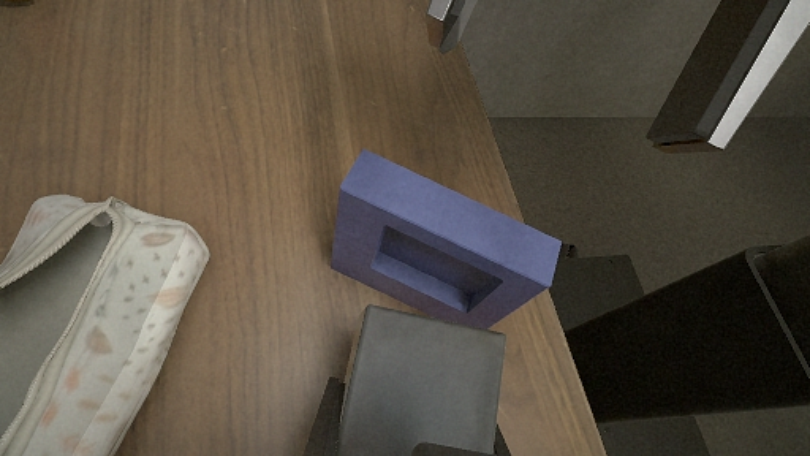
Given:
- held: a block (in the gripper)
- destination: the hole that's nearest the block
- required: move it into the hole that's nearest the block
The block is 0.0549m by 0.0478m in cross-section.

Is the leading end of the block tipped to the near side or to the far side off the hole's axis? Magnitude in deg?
14° to the near side
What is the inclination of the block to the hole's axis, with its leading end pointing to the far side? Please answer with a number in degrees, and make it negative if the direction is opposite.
-14
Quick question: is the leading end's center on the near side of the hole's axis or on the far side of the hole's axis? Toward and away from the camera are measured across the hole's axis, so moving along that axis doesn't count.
near side
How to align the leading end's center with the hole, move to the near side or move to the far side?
far side
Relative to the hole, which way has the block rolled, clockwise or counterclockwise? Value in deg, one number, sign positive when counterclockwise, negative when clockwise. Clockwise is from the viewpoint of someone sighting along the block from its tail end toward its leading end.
-2
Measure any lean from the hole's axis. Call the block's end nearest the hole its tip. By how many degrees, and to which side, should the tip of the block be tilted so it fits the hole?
12° to the right
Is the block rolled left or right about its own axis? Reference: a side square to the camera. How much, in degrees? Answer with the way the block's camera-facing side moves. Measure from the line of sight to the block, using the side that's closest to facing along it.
11° right
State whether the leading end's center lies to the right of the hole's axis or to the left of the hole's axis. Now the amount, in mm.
6.3 mm right
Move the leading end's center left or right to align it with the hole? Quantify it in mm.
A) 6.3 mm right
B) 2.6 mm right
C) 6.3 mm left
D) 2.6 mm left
C
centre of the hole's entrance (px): [430, 273]
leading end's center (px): [425, 322]
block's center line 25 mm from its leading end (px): [414, 383]
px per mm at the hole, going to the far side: 0.9
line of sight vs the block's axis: 85°
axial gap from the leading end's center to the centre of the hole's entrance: 24.5 mm
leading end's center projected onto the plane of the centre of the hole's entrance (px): [444, 274]
